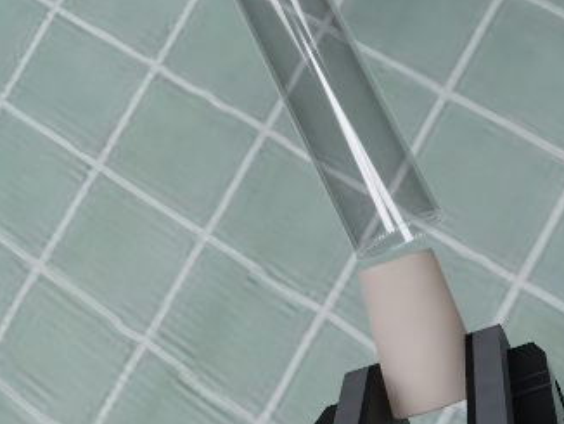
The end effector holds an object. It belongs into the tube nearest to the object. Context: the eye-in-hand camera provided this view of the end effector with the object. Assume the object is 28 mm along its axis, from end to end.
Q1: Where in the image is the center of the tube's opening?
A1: (402, 239)
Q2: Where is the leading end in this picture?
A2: (394, 259)
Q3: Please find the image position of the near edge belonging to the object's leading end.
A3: (392, 258)
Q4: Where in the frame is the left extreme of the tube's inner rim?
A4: (362, 258)
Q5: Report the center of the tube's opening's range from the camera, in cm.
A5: 20.5 cm
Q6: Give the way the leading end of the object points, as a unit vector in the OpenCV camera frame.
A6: [-0.31, -0.93, 0.21]
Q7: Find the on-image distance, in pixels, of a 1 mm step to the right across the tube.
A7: 5.1
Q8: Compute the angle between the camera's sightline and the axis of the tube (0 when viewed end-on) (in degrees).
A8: 80°
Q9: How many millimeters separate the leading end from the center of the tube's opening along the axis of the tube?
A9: 3.2 mm
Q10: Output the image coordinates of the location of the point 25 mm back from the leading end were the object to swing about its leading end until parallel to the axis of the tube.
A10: (453, 381)
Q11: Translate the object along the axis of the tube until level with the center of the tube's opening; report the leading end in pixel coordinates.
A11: (387, 244)
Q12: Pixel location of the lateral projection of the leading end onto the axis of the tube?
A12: (409, 253)
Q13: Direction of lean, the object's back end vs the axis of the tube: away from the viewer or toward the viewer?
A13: away
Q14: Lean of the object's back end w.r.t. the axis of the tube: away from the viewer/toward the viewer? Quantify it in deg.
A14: away, 7°
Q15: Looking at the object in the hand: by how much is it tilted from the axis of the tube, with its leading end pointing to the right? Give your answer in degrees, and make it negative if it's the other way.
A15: 8
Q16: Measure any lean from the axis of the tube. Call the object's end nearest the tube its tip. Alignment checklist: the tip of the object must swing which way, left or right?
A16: left
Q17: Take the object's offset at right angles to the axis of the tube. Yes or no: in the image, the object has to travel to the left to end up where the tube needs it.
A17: No
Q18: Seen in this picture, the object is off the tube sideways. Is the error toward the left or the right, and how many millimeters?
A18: Toward the left, 3.1 mm
